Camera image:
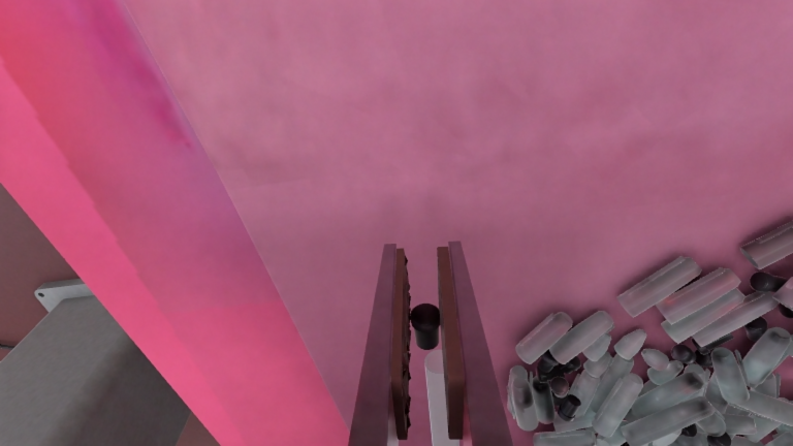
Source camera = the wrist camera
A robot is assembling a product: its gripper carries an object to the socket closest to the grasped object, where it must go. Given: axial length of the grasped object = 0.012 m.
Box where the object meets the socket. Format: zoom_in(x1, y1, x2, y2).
zoom_in(360, 290, 470, 400)
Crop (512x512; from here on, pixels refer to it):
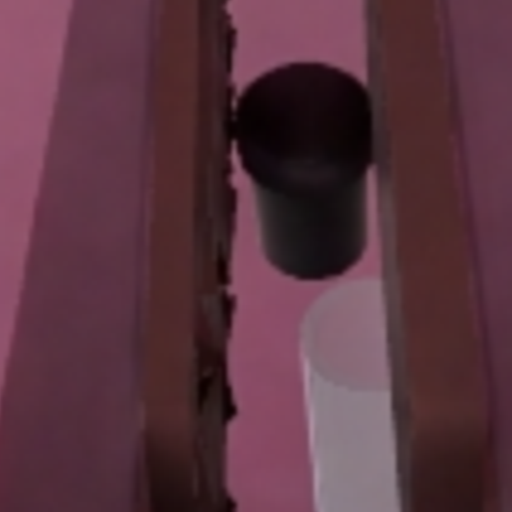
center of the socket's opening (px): (373, 334)
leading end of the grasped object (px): (313, 235)
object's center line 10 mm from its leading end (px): (305, 126)
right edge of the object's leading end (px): (370, 232)
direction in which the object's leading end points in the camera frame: [0.09, 0.81, 0.57]
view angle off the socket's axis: 41°
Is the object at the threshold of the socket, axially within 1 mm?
no
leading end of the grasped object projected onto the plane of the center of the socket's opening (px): (322, 334)
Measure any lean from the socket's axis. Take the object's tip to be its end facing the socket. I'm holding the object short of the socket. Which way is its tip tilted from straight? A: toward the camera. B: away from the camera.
B
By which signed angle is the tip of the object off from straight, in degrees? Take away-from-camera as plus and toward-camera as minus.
+4°
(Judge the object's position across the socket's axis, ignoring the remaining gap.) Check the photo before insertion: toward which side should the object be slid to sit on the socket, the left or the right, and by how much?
The right, 3.3 mm
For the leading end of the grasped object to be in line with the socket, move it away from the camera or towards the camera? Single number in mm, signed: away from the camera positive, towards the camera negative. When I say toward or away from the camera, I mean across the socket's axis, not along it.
-0.2
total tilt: 4°
